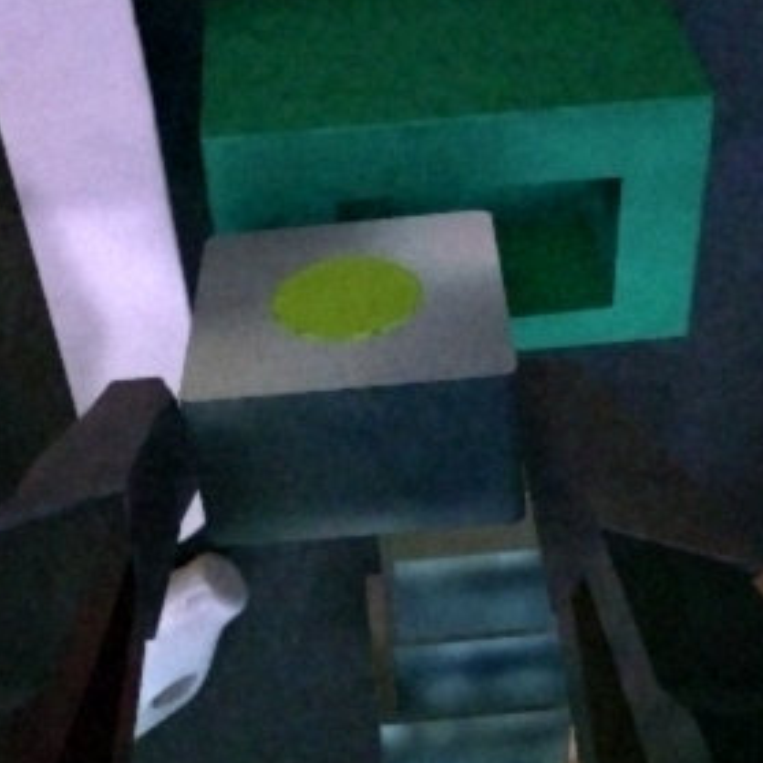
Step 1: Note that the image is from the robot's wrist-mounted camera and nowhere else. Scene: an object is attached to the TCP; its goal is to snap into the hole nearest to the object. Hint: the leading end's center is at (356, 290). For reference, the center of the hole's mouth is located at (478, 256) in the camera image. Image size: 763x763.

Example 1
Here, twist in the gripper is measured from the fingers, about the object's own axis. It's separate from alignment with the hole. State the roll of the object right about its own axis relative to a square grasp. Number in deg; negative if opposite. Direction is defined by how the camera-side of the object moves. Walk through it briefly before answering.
Across its leading end, its midline runs from (219, 303) to (494, 278)
Square in the fingers, that would run from (217, 290) to (494, 291)
So it's rolled about 6° left
Answer: -6
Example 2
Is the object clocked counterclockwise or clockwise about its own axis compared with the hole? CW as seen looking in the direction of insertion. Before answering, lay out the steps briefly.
Across its leading end, its midline runs from (219, 303) to (494, 278)
Matched to the hole, that would run from (218, 298) to (494, 283)
So it's rolled about 3° counterclockwise
Answer: counterclockwise
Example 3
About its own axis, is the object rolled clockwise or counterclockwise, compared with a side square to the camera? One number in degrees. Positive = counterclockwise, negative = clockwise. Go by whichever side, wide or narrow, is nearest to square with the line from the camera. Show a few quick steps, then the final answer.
Across its leading end, its midline runs from (219, 303) to (494, 278)
Square to the camera, that would run from (217, 291) to (494, 290)
So it's rolled about 6° counterclockwise
Answer: +6
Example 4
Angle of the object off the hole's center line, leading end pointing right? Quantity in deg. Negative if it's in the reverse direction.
+3
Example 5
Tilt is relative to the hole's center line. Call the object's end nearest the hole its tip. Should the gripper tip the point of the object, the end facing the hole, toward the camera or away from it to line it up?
Toward the camera
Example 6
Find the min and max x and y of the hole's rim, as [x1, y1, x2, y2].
[334, 174, 622, 332]
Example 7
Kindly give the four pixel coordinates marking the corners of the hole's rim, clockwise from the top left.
(334, 200), (622, 174), (612, 309), (345, 332)
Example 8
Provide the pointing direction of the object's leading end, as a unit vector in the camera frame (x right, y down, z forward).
[0.02, -0.52, 0.85]
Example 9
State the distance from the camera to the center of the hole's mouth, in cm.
19.8 cm
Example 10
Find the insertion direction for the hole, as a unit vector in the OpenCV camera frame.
[-0.05, -0.61, 0.79]
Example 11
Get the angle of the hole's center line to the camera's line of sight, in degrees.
38
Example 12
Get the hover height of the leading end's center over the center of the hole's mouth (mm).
6.6
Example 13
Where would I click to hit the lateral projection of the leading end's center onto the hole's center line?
(485, 285)
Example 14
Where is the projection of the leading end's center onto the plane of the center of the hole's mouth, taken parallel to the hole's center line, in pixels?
(352, 261)
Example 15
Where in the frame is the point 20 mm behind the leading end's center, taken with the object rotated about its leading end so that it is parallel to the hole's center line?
(367, 390)
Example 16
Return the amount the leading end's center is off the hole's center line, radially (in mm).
17.7
